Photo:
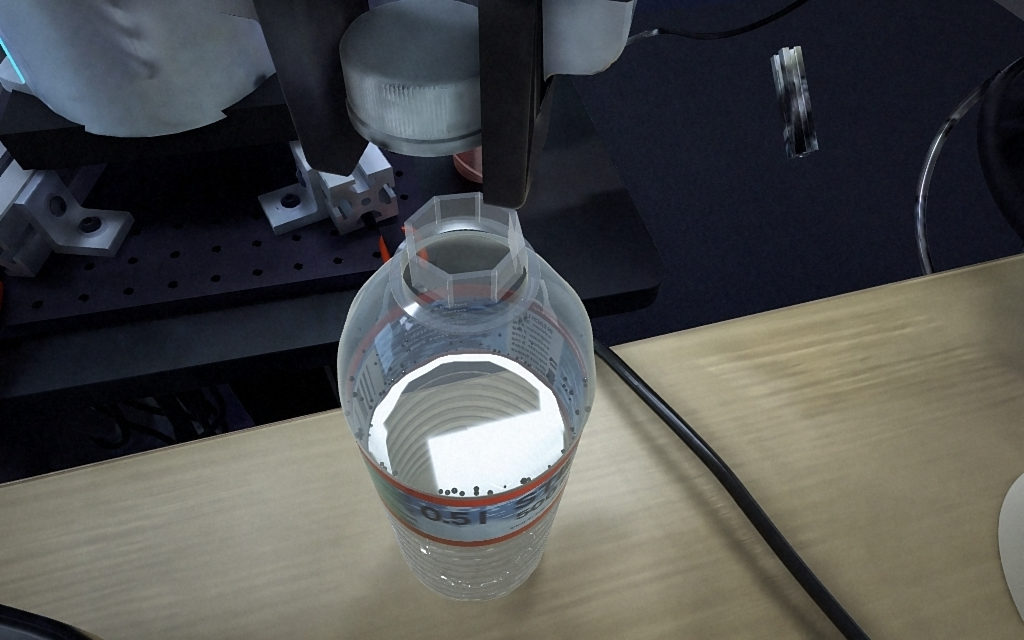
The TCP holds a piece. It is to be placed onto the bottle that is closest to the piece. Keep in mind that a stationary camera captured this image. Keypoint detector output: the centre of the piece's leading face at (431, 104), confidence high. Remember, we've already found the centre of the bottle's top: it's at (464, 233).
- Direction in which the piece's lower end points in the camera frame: [-0.03, 0.59, 0.80]

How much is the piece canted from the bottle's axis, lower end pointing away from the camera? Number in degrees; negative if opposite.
-1
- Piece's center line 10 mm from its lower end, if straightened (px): (427, 50)
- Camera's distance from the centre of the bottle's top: 11.4 cm

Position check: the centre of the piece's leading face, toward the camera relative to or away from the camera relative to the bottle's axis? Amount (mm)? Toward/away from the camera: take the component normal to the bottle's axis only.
Away, 13.2 mm

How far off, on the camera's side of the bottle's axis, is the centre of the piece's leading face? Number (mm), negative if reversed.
-13.2
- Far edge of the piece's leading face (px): (430, 60)
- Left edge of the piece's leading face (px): (348, 107)

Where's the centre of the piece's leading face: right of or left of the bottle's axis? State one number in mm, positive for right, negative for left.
-4.6
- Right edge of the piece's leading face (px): (513, 102)
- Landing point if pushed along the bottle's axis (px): (437, 186)
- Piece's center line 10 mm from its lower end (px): (426, 50)
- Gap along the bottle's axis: 18.7 mm
